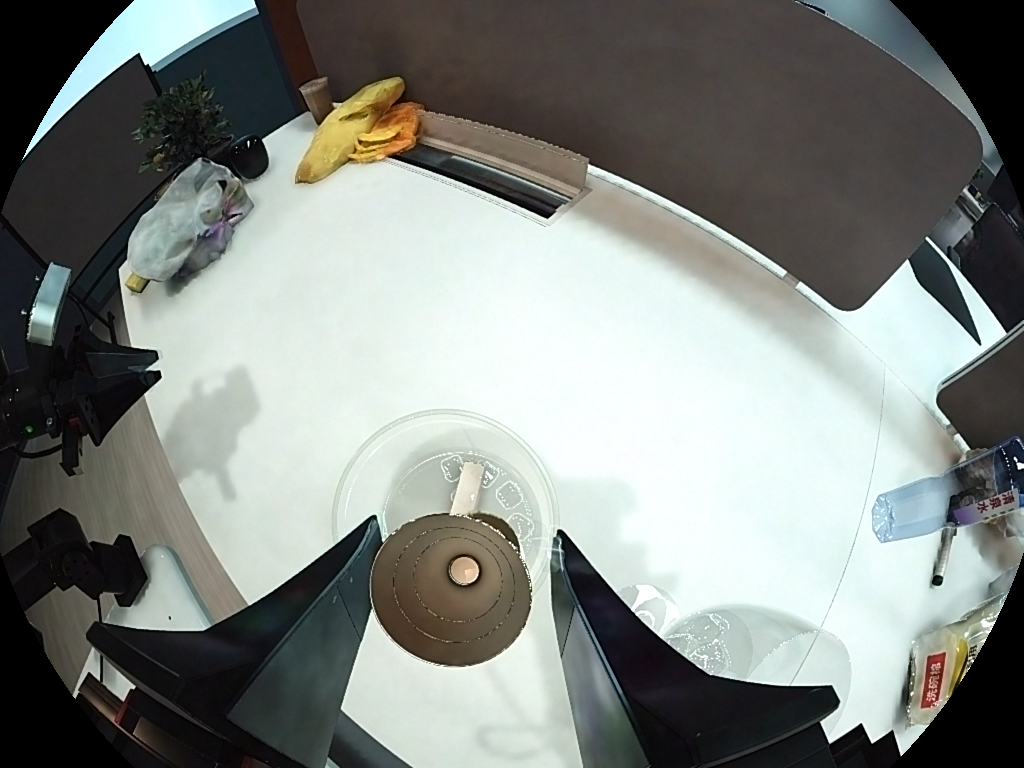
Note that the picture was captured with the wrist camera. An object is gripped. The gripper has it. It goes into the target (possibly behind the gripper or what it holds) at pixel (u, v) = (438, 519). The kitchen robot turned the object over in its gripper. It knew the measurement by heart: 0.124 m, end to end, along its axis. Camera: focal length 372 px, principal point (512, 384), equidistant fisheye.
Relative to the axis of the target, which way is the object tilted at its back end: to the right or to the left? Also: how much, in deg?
Right, 4°
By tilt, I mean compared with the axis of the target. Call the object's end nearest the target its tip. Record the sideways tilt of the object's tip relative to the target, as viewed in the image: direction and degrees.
Left, 4°
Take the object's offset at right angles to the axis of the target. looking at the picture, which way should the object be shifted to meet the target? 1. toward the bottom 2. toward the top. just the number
2
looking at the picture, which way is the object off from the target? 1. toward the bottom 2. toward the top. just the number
1
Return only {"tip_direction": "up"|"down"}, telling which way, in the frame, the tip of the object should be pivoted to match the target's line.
{"tip_direction": "down"}
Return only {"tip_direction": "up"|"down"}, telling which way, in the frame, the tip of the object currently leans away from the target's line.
{"tip_direction": "up"}
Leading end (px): (475, 553)
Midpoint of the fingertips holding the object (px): (454, 539)
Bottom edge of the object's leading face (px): (475, 595)
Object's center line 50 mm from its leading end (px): (469, 562)
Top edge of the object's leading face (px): (476, 510)
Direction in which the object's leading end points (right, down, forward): [-0.04, 0.36, 0.93]
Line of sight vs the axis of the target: 14°
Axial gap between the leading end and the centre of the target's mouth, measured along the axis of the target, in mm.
Unclear from nearly end-on: probably 0 to 24 mm. A side view would help.
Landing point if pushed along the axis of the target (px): (478, 553)
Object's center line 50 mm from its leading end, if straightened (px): (462, 554)
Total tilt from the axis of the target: 6°
